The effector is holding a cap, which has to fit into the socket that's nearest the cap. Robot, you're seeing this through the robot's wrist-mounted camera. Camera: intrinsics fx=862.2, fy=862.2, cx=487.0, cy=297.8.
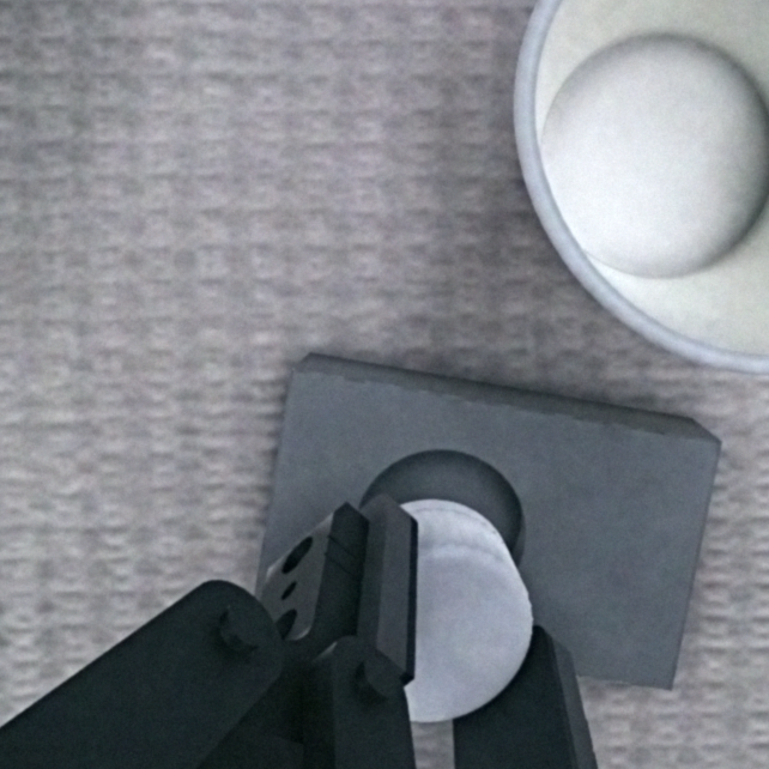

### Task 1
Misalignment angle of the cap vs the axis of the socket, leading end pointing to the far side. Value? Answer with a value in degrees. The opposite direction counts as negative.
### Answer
-6
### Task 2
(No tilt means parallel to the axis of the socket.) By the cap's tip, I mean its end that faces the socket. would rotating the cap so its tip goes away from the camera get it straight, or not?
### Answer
yes
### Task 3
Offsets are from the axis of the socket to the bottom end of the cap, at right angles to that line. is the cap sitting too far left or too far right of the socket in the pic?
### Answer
too far left
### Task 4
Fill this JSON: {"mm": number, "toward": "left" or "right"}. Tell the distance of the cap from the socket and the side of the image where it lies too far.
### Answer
{"mm": 2, "toward": "left"}
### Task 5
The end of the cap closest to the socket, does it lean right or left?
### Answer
It leans left.
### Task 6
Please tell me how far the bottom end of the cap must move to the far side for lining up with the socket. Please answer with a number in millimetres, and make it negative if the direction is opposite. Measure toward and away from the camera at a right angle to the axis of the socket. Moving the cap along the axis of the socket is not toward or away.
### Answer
-2
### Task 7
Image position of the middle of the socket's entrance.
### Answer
(440, 534)
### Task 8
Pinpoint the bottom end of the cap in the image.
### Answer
(424, 582)
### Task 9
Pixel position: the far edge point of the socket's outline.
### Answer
(435, 617)
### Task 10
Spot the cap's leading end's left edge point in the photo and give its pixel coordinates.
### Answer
(334, 587)
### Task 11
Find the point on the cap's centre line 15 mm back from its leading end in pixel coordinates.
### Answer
(437, 628)
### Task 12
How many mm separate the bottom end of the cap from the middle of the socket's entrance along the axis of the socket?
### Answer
19 mm
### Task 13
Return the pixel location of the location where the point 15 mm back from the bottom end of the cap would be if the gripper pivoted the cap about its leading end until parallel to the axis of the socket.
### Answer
(421, 620)
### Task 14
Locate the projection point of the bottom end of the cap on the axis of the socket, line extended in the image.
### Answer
(438, 571)
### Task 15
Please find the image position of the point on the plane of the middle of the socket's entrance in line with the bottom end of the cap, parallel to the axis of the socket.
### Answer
(427, 544)
